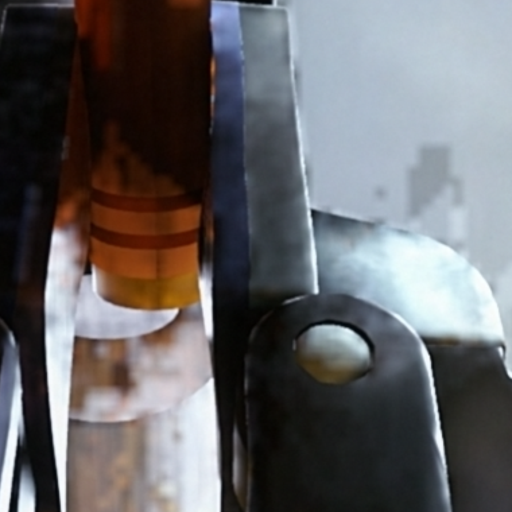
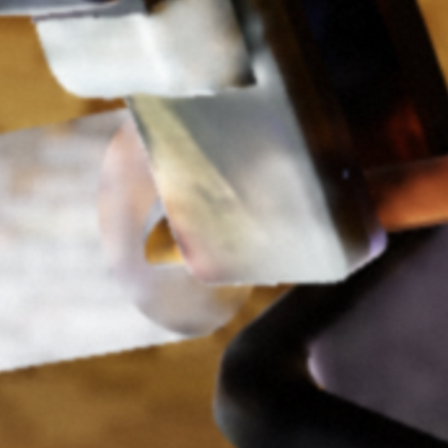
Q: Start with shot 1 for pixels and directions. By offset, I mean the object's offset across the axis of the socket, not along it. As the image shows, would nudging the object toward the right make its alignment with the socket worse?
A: Yes
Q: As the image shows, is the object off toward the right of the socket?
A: Yes
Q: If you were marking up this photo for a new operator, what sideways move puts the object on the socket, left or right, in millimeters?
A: Left, 4 mm
